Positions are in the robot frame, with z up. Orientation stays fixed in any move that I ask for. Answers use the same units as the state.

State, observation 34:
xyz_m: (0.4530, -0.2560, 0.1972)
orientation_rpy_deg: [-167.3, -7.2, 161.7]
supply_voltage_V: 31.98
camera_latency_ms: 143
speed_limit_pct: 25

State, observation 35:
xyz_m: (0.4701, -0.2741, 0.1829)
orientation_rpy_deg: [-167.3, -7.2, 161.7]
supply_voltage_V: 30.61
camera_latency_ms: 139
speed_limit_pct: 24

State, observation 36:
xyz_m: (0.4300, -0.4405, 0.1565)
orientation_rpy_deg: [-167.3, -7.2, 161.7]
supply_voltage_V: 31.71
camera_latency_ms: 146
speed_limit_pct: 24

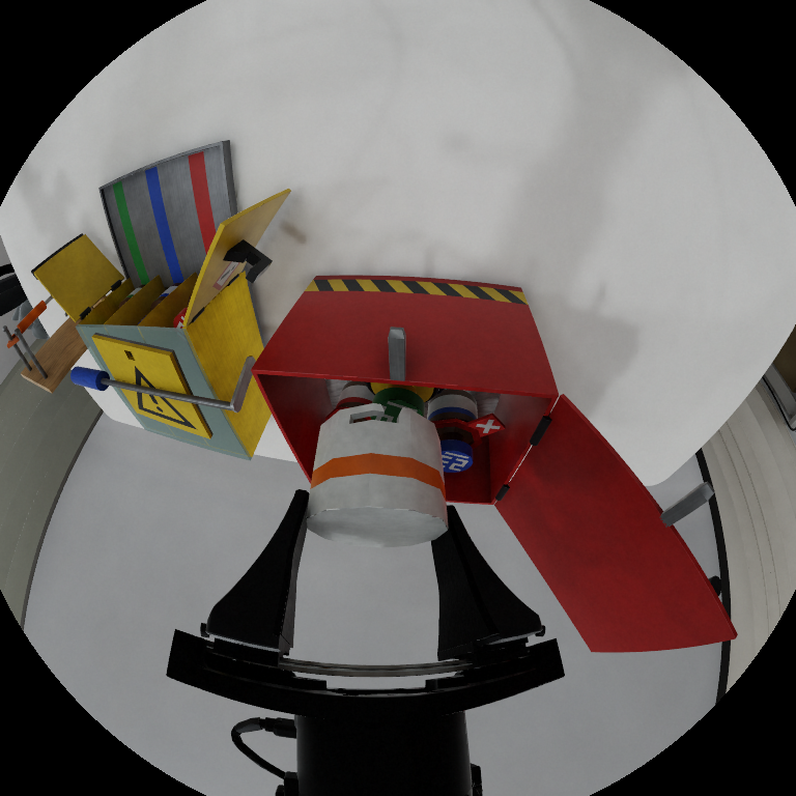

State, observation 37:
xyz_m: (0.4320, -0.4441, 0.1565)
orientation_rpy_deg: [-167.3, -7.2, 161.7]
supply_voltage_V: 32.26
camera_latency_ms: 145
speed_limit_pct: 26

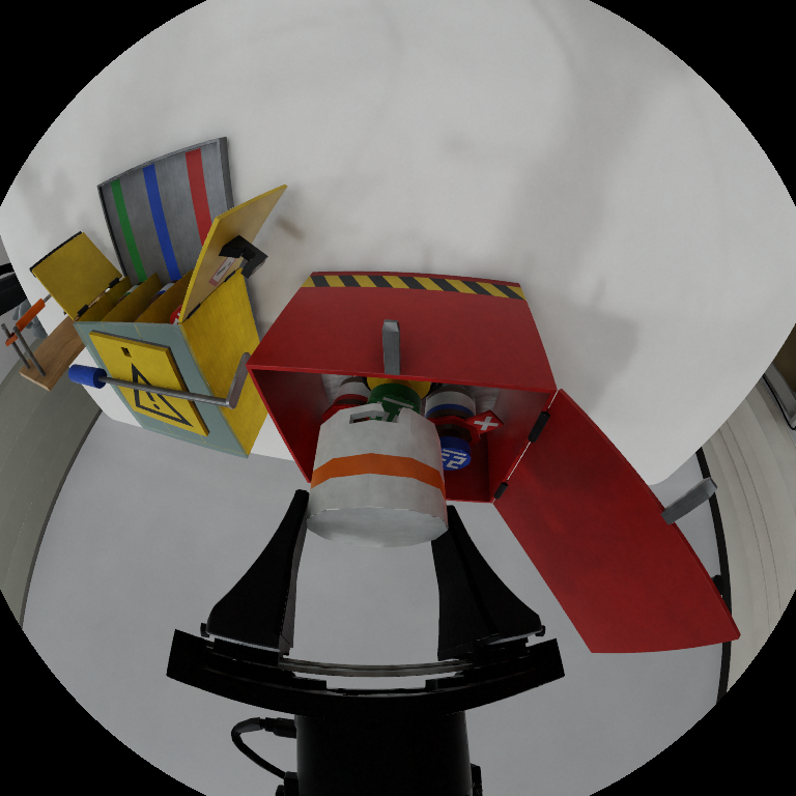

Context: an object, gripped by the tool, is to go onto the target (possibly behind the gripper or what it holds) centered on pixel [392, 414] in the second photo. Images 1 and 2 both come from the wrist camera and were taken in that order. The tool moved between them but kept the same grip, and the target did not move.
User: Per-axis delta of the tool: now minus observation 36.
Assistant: (0.0020, -0.0036, 0.0000)
